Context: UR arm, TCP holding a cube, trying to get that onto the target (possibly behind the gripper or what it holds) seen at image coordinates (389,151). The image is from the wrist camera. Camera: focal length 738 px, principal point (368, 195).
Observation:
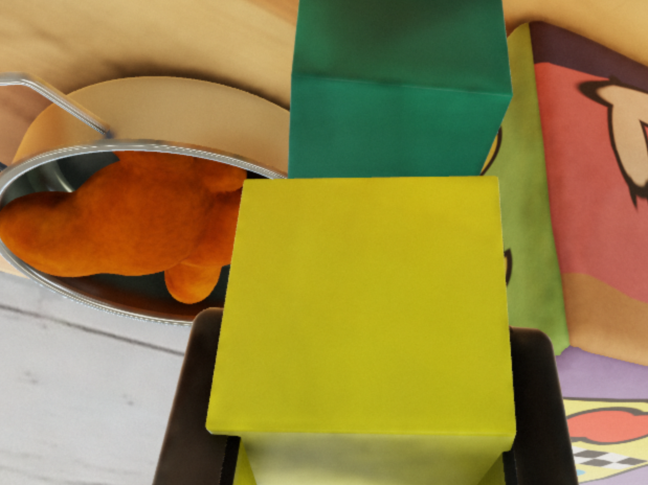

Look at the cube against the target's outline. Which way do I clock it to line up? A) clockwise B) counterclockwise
A
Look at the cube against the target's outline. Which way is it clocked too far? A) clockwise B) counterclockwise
B
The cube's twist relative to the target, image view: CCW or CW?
CCW
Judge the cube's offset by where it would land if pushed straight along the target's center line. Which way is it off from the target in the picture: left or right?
Left
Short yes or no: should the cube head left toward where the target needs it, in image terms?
No
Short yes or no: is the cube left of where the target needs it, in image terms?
Yes
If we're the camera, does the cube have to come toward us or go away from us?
away from us
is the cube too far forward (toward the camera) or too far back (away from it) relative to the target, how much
too far forward, 3.6 mm
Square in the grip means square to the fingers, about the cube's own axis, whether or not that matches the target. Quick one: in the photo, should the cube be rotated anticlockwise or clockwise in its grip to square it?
It should be rotated clockwise in its grip.
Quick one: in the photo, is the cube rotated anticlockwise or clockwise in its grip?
It's rotated anticlockwise in its grip.
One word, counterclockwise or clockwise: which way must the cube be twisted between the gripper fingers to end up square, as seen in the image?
clockwise
